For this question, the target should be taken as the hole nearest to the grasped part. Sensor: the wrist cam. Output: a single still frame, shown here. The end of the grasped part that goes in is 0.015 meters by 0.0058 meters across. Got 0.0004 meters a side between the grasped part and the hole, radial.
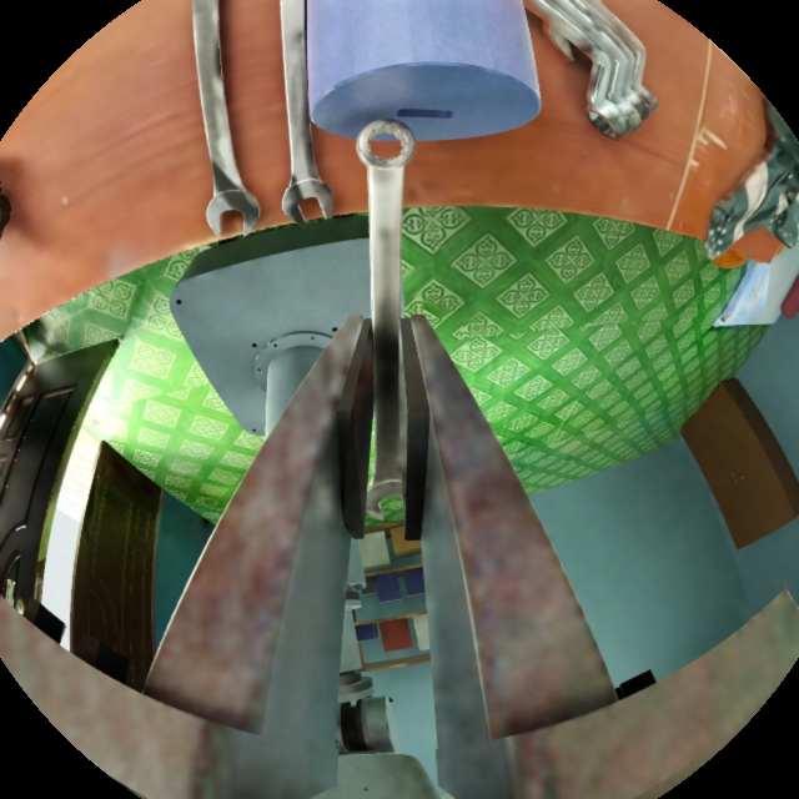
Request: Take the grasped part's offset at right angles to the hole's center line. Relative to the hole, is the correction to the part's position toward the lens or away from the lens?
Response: Away from the lens
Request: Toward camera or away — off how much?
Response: 4.2 mm toward the camera.
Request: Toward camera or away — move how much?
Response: 4.2 mm away from the camera.
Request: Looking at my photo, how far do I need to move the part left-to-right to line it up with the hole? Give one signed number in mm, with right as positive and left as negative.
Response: +10.5 mm
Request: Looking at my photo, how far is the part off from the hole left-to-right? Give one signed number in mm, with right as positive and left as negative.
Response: -10.5 mm
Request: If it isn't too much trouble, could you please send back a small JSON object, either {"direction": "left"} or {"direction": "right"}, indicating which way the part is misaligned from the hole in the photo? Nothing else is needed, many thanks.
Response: {"direction": "left"}
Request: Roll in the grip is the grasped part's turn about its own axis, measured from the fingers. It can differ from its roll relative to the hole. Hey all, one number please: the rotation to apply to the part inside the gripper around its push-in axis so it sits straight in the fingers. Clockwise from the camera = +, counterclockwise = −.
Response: -7°
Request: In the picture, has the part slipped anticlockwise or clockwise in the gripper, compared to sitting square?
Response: clockwise
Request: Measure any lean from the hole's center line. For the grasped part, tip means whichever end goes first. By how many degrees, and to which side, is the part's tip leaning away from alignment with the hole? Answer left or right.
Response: 4 degrees, right
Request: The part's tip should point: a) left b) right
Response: a
